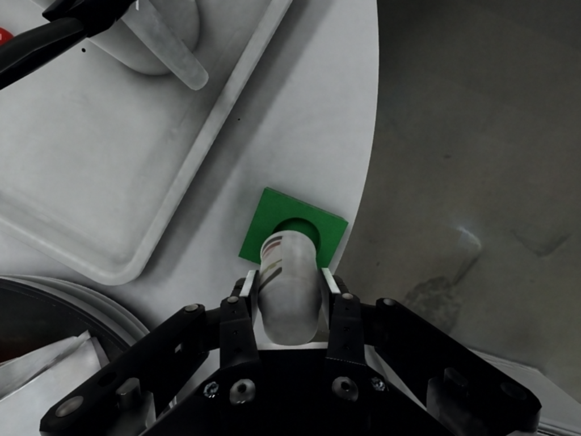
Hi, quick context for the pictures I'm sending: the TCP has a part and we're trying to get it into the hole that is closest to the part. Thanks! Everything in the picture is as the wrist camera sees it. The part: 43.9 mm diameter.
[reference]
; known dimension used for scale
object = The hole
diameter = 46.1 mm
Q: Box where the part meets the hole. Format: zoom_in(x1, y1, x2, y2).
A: zoom_in(210, 200, 400, 390)
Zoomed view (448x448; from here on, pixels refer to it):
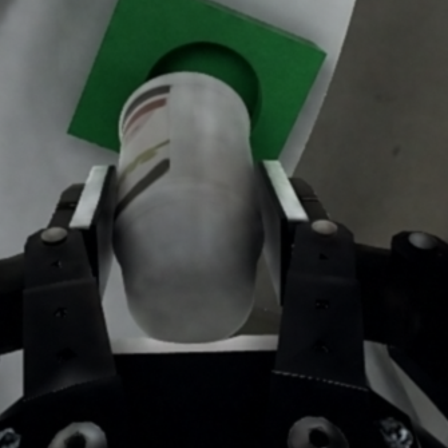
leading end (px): (184, 126)
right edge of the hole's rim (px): (262, 97)
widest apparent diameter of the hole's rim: 121 px
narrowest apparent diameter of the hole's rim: 115 px
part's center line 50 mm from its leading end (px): (188, 241)
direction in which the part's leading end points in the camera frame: [-0.03, -0.45, 0.89]
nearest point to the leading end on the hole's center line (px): (204, 121)
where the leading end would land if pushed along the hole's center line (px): (184, 105)

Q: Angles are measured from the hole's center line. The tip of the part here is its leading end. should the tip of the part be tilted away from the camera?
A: yes

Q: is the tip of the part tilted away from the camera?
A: no

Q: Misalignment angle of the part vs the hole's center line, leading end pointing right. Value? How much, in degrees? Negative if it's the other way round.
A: 0

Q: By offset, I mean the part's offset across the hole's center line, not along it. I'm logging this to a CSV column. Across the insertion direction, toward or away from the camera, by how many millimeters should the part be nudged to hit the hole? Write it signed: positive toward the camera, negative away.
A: 1

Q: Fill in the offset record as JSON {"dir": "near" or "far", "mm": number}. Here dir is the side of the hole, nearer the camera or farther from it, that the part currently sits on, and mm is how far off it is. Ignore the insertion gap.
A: {"dir": "far", "mm": 1}
